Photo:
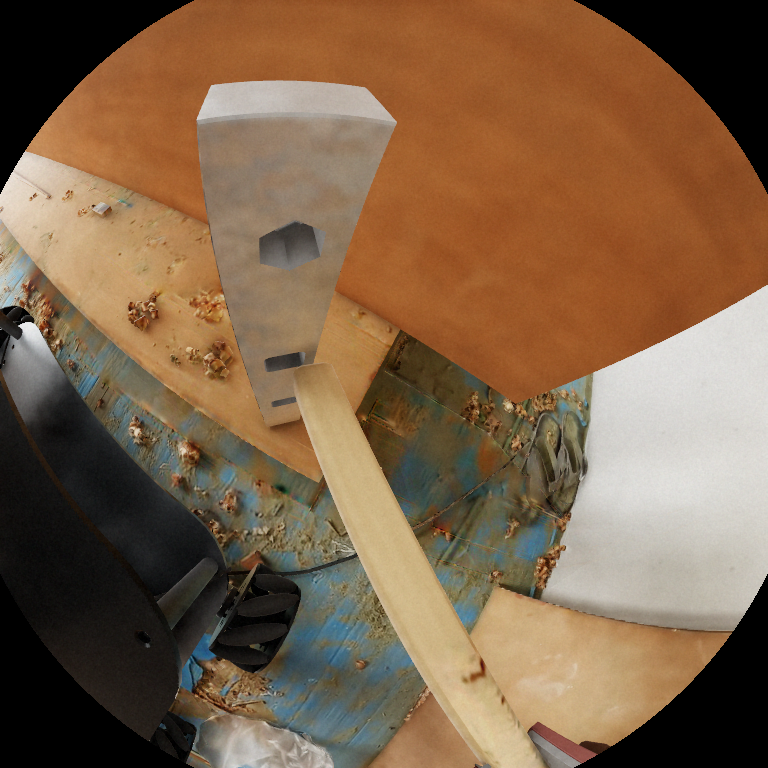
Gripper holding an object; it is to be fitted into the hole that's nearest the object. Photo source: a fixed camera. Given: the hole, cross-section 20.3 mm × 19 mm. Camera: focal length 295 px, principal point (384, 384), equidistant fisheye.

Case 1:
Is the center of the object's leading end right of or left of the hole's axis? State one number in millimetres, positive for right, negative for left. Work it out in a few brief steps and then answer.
Leading end at (311, 375), hole at (284, 362)
Gap along the axis ≈ 9.2 mm
Pushed straight in, it lands at (307, 358)
Its miss has a component of 23.0 px right
Scale that way ≈ 2.02 px/mm
Offset = 23.0 / 2.02 = 11.4 mm
Answer: 11.4

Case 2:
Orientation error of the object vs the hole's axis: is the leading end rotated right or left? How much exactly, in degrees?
Left, 4°

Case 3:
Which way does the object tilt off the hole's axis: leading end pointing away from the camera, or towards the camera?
Away
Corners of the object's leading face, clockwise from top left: (293, 365), (330, 359), (327, 384), (294, 390)
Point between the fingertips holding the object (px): (503, 753)
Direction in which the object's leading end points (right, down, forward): [-0.42, -0.69, 0.58]
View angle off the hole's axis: 69°
